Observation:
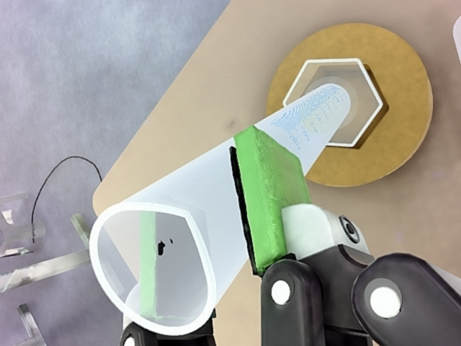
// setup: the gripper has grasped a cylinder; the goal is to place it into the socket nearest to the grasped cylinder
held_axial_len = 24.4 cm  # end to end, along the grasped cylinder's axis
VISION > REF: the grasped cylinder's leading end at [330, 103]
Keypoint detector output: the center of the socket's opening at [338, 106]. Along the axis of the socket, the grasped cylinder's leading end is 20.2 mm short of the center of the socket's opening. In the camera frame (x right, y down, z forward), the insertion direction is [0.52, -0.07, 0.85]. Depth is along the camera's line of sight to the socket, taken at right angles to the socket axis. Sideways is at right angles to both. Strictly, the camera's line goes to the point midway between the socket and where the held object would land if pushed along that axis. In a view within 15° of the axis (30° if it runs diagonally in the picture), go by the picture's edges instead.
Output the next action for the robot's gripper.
Swing the cylinder's rear end 11° toward the top of the picture and 12° away from the viewer, pivoting on its leading end. Move the cylinder 0.6 mm toward the bottom of the picture and 1.6 mm toward the viewer. Then guide it straight in.
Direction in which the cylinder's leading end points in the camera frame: [0.40, -0.32, 0.86]
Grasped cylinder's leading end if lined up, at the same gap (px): [332, 104]
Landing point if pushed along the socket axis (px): [337, 105]
